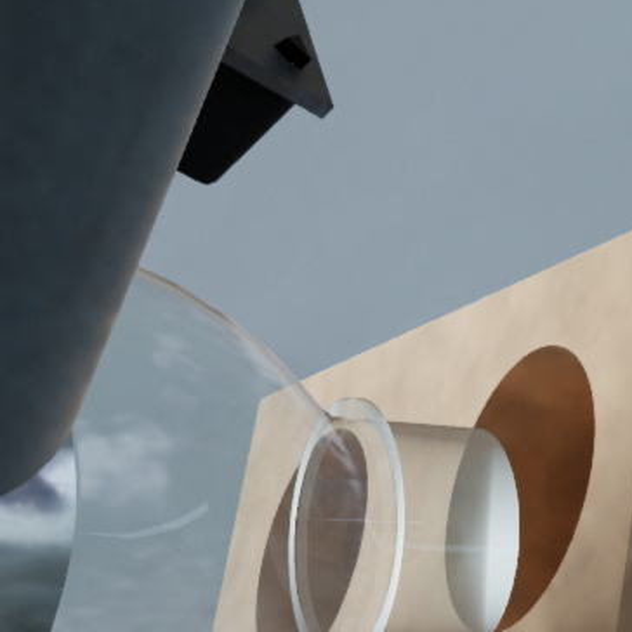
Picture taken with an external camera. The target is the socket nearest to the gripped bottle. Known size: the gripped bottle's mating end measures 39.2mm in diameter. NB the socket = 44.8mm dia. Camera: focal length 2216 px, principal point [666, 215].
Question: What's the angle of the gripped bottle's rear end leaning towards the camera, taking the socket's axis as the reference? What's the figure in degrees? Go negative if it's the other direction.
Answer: 1

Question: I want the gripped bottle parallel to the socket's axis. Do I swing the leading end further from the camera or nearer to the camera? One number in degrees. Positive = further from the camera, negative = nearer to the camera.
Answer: -1

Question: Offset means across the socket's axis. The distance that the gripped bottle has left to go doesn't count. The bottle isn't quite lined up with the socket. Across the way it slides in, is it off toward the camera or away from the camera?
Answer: toward

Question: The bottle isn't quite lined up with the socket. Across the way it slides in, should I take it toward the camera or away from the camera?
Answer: away

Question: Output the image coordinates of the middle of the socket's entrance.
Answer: [516, 487]

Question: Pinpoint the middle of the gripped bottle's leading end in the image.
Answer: [469, 538]

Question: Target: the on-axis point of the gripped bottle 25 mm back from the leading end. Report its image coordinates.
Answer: [311, 531]

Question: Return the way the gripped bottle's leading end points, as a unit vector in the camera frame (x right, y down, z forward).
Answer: [0.86, 0.11, 0.50]

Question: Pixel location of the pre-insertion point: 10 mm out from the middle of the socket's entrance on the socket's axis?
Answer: [458, 471]

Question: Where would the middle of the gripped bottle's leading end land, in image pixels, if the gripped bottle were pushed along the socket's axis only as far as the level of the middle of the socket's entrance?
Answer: [504, 547]

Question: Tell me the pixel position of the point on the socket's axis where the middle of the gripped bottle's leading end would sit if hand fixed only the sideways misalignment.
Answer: [482, 478]

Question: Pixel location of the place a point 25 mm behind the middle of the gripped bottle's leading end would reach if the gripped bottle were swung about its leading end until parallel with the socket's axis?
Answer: [317, 497]

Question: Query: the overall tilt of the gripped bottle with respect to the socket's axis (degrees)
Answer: 11°
